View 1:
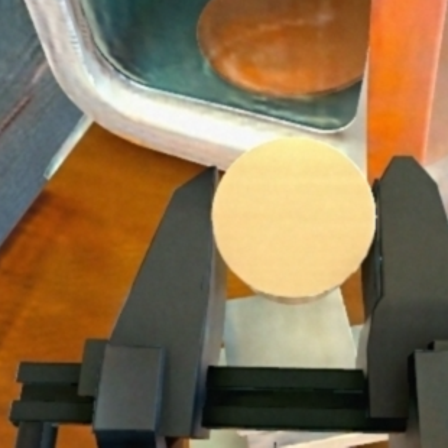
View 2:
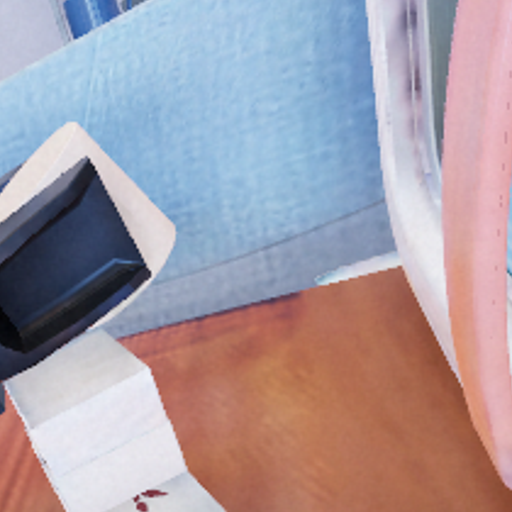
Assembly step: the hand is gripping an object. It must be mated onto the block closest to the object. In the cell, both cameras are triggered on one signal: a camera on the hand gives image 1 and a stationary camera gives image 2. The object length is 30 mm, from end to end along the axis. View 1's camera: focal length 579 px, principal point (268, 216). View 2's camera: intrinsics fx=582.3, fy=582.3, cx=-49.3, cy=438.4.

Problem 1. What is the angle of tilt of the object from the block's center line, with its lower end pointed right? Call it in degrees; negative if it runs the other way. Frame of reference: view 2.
23.2
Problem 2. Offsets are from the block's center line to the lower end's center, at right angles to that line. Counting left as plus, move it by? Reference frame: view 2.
18.6 mm
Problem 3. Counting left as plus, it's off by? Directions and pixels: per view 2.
-18.6 mm
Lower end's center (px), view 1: (293, 239)
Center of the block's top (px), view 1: (289, 345)
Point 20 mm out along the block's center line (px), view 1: (290, 309)
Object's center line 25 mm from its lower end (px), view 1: (293, 220)
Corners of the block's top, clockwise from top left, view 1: (217, 300), (338, 280), (369, 396), (233, 420)
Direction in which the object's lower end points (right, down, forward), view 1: [0.04, 0.19, 0.98]
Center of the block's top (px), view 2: (67, 373)
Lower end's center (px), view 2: (119, 277)
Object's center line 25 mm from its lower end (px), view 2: (38, 199)
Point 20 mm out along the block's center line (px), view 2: (36, 302)
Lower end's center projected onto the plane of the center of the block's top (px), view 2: (142, 343)
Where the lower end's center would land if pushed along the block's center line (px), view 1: (291, 276)
